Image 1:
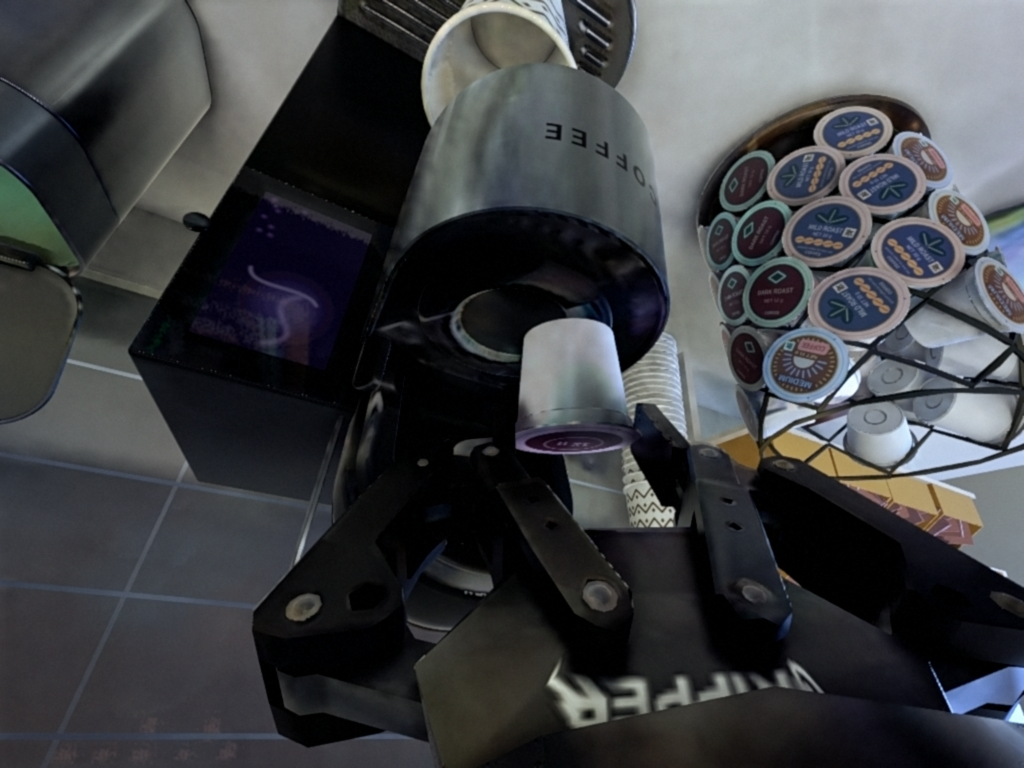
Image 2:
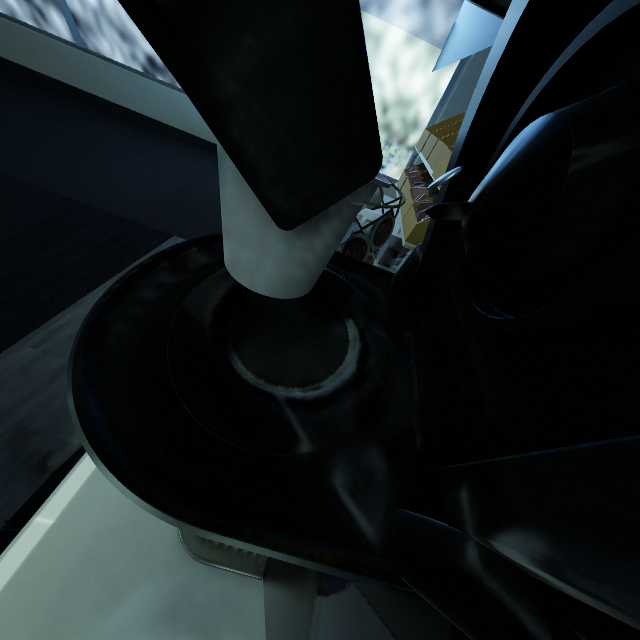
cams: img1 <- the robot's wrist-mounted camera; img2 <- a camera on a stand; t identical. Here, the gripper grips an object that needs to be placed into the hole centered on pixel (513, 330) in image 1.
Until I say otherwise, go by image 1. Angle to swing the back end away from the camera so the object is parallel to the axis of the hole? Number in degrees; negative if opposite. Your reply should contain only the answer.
-9
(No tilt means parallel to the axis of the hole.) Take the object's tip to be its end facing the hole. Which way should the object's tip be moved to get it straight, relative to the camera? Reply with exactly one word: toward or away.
away
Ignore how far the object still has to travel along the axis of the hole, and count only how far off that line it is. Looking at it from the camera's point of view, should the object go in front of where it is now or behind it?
behind
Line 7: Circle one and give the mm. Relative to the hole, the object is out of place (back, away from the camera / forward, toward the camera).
Forward, toward the camera, 7.1 mm
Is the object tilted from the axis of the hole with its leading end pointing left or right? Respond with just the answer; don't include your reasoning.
Left
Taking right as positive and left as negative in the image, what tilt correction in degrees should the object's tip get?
5°
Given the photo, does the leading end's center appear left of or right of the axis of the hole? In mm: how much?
Right, 23.5 mm
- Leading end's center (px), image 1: (567, 337)
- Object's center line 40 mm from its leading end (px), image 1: (573, 431)
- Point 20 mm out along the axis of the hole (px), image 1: (509, 369)
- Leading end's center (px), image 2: (273, 269)
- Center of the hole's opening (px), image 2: (296, 323)
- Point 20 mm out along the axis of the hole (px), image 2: (306, 289)
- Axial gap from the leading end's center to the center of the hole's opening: 7.2 mm
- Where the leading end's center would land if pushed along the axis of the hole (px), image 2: (272, 281)
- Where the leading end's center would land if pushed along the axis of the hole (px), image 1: (568, 324)
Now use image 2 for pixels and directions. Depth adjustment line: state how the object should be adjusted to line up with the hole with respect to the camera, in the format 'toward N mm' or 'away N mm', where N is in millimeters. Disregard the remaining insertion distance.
toward 21.0 mm
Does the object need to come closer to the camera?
Yes.
